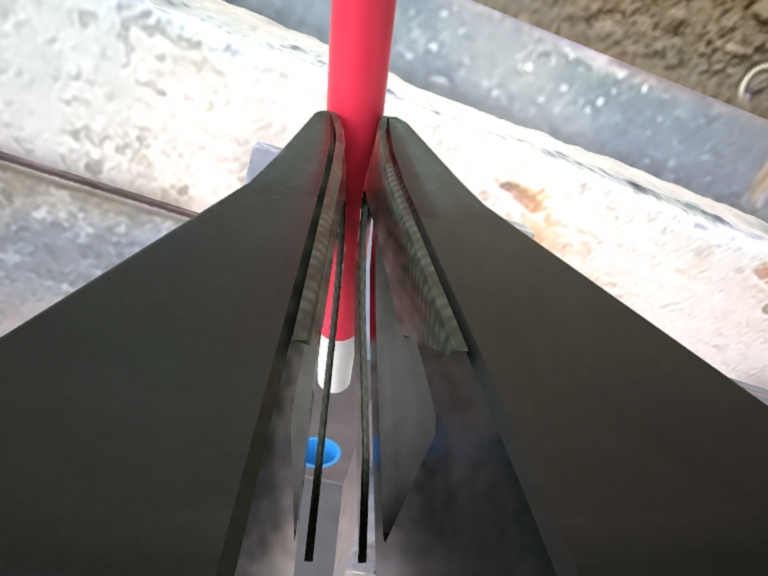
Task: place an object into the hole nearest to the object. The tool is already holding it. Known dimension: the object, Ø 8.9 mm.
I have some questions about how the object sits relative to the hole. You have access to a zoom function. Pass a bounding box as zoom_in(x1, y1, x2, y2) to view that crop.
zoom_in(190, 280, 440, 530)
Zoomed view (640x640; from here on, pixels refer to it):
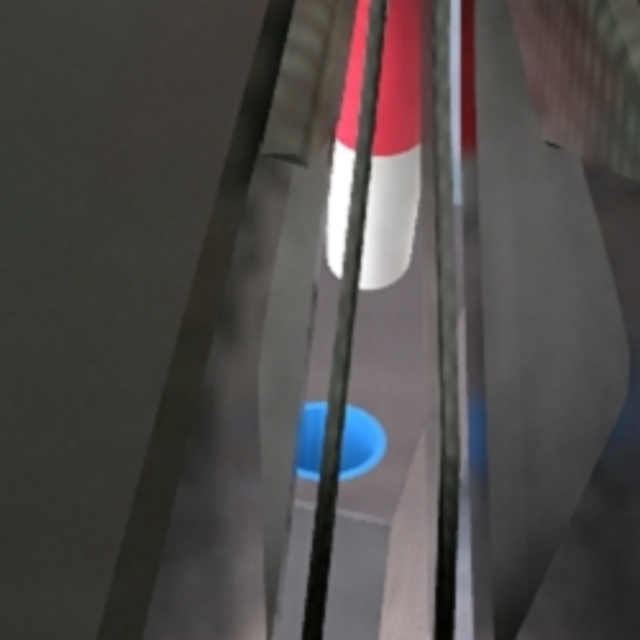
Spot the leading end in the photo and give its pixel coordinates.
[368, 260]
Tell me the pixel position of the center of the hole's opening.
[326, 439]
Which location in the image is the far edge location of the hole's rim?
[329, 408]
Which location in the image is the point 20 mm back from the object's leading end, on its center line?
[379, 119]
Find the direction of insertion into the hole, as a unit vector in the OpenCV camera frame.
[-0.11, 0.92, 0.38]
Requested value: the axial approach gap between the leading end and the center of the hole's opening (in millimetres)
19.1
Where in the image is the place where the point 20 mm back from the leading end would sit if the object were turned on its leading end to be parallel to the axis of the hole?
[385, 69]
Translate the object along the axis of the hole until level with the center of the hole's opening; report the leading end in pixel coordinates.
[353, 424]
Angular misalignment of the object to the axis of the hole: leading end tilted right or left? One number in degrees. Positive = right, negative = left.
1
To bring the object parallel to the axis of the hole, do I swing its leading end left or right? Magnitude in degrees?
1° left
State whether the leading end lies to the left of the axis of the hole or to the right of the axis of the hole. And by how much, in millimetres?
2.5 mm right
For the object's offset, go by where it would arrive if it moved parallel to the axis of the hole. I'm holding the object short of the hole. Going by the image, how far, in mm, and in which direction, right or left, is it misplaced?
2.5 mm, right
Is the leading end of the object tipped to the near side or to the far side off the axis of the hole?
far side
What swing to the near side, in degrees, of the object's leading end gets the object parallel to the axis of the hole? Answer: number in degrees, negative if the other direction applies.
21
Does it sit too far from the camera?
Yes.
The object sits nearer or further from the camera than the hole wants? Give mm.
Further, 2.6 mm.
